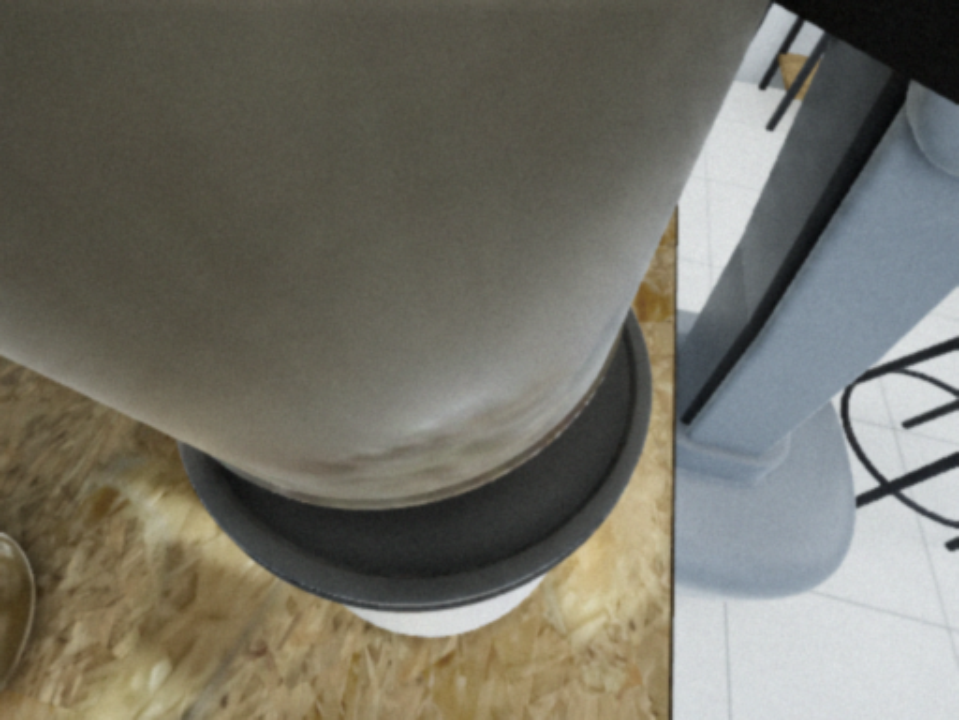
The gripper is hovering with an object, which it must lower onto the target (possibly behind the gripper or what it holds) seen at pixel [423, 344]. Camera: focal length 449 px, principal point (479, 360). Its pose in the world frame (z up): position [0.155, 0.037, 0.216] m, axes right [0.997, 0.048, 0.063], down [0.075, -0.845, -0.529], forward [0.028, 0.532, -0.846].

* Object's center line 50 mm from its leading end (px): (318, 44)
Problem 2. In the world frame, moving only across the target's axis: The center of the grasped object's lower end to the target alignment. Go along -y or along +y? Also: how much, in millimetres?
-y, 7 mm
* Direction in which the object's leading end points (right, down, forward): [0.04, 0.46, 0.89]
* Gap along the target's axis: 18 mm
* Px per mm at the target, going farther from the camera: 3.2
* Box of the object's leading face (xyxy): [163, 127, 622, 509]
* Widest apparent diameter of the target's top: 437 px
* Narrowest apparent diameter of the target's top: 368 px
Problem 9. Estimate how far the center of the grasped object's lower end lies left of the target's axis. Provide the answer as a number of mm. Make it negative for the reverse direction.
5
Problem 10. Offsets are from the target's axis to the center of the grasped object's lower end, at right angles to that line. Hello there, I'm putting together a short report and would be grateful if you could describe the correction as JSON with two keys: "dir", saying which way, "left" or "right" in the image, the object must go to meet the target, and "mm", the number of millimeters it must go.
{"dir": "right", "mm": 5}
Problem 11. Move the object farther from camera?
No
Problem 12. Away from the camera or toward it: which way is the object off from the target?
away
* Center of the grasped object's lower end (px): (394, 274)
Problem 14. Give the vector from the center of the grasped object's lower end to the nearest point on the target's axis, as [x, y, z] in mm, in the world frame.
[6.8, -7.2, 0.0]
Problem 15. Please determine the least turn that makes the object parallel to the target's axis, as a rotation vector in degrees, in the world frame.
[-5, 6, 0]
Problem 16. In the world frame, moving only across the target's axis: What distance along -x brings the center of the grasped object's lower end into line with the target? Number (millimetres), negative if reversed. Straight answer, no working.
-7
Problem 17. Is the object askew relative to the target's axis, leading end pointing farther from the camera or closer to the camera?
Farther
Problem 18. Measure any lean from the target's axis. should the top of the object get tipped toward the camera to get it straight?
no
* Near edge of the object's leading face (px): (418, 505)
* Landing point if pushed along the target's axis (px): (400, 320)
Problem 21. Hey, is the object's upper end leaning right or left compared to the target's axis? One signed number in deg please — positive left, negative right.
7
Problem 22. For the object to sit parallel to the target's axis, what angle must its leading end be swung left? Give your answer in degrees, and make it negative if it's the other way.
7
